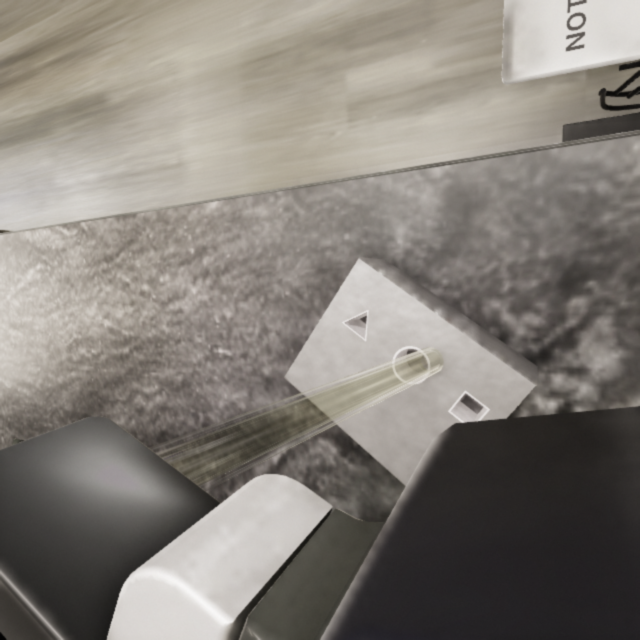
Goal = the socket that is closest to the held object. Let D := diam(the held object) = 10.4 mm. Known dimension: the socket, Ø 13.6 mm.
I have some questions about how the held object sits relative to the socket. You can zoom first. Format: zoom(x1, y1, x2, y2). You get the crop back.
zoom(350, 300, 480, 430)
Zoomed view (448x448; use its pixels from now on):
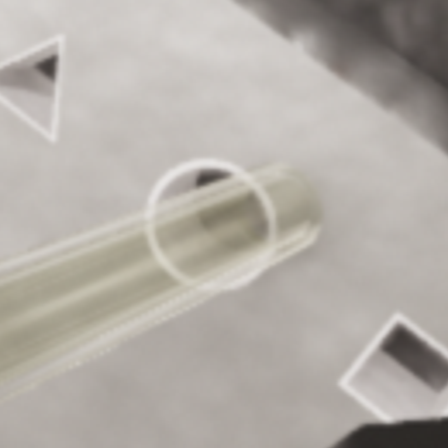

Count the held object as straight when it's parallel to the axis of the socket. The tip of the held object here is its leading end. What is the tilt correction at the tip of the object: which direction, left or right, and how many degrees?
Left, 8°

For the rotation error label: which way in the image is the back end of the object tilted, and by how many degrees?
Left, 8°

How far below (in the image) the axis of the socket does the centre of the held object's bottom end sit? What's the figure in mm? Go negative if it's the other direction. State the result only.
-3.0

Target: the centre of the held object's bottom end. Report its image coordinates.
(278, 208)

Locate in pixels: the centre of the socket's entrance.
(209, 225)

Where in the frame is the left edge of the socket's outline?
(152, 220)

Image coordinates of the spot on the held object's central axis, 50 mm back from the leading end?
(63, 301)

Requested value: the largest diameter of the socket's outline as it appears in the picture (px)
120 px

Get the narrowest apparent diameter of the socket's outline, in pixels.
111 px

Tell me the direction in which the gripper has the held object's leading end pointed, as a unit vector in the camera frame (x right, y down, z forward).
[0.58, -0.08, 0.81]

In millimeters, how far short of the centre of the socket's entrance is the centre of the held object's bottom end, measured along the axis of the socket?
1.5 mm

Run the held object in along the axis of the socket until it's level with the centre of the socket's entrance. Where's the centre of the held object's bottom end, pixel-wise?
(281, 206)
